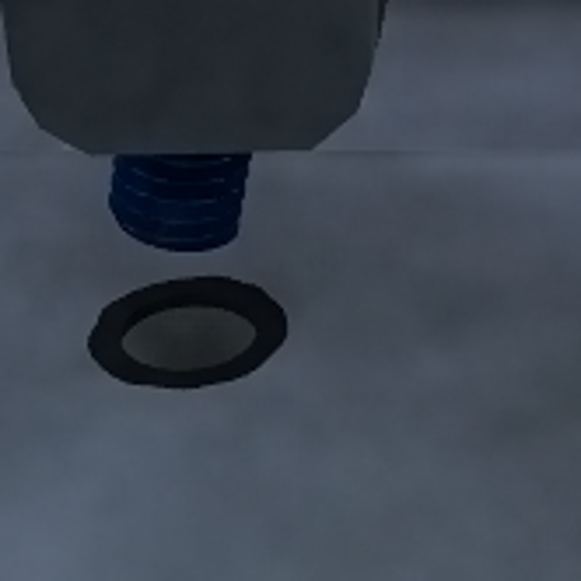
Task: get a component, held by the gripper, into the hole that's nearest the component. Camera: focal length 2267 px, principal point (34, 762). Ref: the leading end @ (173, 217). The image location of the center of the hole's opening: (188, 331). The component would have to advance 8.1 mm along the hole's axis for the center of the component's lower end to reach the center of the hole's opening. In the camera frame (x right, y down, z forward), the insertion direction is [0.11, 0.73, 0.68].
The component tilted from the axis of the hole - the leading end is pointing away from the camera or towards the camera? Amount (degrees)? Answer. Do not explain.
1.6° away
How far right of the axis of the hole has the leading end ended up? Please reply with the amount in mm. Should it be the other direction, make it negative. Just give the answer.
-0.4
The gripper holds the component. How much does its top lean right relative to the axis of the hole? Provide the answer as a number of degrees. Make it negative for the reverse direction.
11.2
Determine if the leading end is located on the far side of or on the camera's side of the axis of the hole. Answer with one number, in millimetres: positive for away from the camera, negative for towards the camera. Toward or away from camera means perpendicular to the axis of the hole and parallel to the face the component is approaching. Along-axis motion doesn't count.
0.3
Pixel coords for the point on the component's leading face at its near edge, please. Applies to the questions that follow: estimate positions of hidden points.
(175, 253)
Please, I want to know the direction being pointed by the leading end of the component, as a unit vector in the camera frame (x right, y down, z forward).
[-0.09, 0.71, 0.70]
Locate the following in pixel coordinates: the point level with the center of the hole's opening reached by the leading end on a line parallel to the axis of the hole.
(181, 329)
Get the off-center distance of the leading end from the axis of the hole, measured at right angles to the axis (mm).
0.5
